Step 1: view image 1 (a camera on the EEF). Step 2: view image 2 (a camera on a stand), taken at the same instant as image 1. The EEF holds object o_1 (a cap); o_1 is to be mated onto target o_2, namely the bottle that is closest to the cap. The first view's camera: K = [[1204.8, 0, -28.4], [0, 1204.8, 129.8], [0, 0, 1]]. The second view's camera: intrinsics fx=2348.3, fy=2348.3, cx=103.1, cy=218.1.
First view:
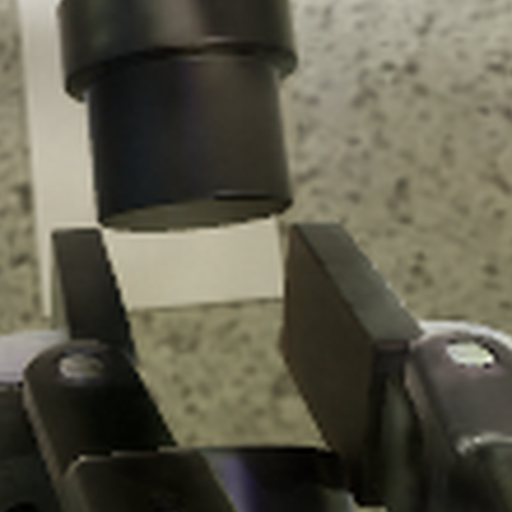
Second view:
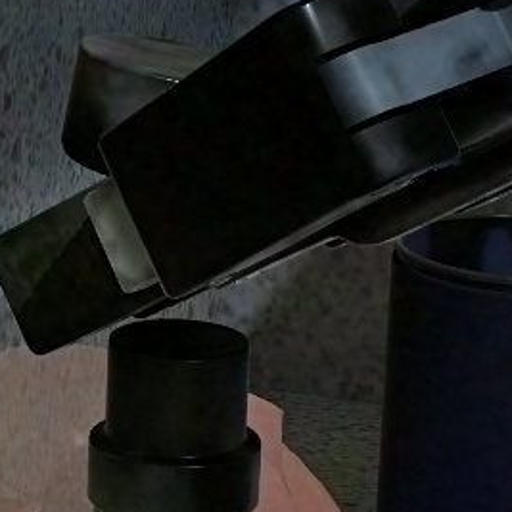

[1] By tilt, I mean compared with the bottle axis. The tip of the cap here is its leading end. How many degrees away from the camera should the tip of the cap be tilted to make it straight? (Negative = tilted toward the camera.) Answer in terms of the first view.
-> -10°

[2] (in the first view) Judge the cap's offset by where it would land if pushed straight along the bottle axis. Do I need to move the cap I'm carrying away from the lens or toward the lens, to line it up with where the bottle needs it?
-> I need to move it toward the lens.

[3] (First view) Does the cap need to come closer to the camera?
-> Yes.

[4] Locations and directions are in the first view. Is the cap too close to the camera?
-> No.
